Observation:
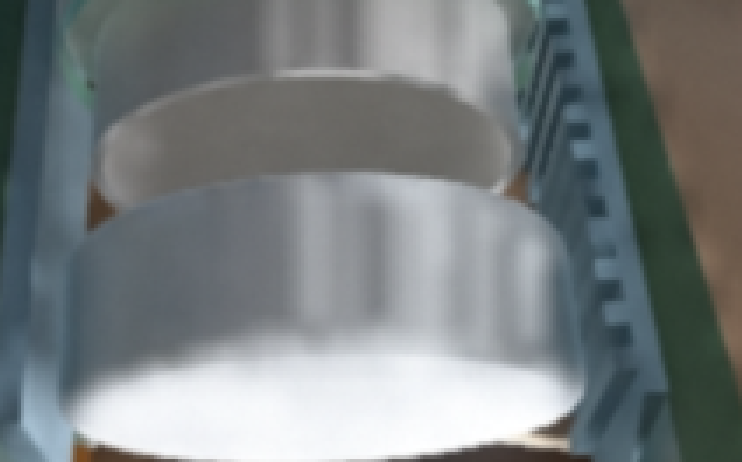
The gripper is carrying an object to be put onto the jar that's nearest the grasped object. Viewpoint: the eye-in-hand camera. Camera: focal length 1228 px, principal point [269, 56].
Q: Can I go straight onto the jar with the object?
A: Not yet. Shift the object 7.5 mm toward the camera. Then guide it straight on.
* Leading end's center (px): [314, 263]
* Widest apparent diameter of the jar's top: 433 px
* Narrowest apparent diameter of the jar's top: 180 px
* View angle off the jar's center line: 66 degrees
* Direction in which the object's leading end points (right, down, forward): [-0.03, -0.88, 0.48]
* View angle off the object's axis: 71 degrees
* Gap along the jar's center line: 6.8 mm
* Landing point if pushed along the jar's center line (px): [311, 202]
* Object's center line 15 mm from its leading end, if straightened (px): [320, 411]
